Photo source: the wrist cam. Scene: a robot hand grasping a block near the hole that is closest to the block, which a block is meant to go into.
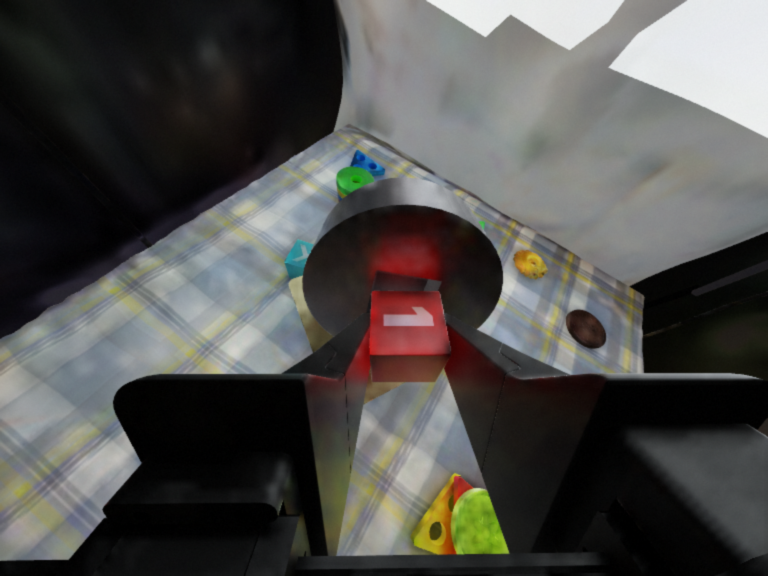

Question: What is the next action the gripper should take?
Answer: Tilt the block's rear end 10.7° nearer to the camera, pivoting on its leading end. Twist it 10.6° clockwise, as seen from its rear end. Shift the block 0.8 mm to the left and 2.7 mm nearer to the camera. Then guide it straight in.
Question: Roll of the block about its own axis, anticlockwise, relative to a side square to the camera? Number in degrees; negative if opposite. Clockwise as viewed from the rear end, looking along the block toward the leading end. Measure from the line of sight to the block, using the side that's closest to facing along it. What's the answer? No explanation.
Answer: -6.5
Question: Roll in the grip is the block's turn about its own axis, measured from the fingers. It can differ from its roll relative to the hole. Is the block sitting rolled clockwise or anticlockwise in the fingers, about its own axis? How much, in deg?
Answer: 0.0°
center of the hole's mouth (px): (401, 300)
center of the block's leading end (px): (403, 309)
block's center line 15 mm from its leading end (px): (405, 338)
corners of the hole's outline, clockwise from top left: (376, 269), (442, 281), (421, 325), (365, 317)
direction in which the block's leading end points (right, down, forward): [-0.01, -0.78, 0.63]
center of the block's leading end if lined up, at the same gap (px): (401, 305)
